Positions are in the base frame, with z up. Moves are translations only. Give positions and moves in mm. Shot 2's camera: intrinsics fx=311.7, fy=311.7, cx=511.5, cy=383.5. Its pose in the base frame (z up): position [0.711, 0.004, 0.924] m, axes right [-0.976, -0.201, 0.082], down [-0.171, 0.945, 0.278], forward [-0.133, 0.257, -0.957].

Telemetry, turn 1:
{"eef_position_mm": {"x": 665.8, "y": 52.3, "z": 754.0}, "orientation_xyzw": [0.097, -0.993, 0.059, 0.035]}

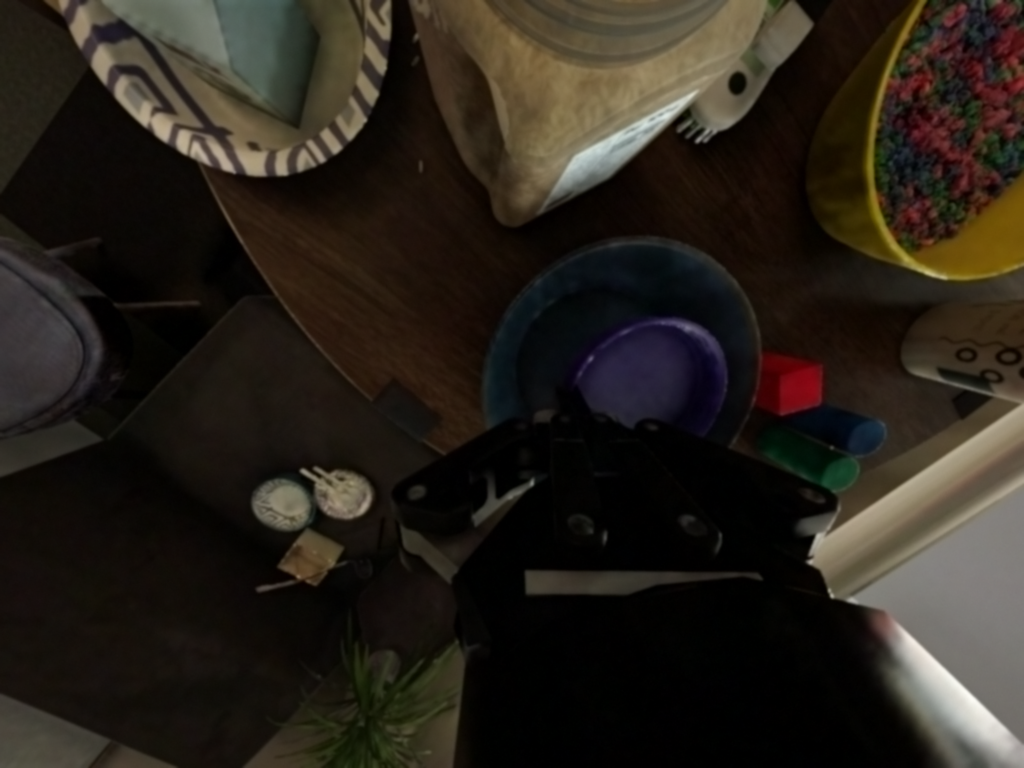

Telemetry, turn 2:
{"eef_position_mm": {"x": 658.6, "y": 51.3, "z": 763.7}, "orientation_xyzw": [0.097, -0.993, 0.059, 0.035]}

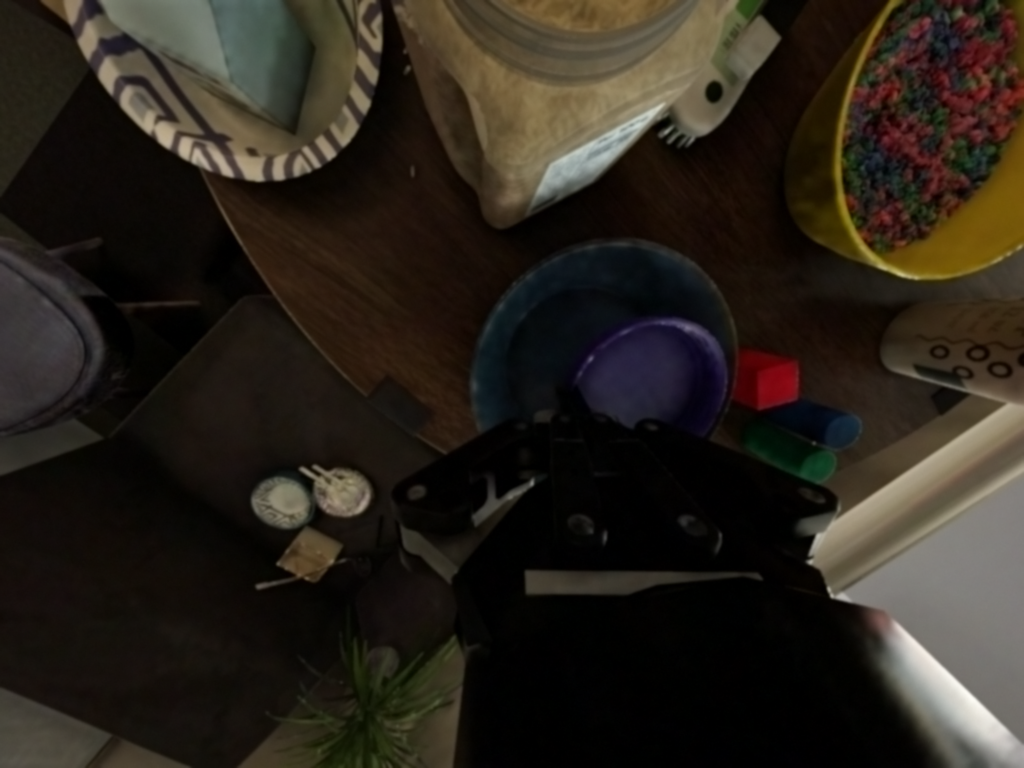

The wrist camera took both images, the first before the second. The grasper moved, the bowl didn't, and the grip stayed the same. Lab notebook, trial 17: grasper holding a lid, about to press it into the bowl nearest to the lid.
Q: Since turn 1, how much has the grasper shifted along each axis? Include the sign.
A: {"x": -7.2, "y": -1.0, "z": 9.7}
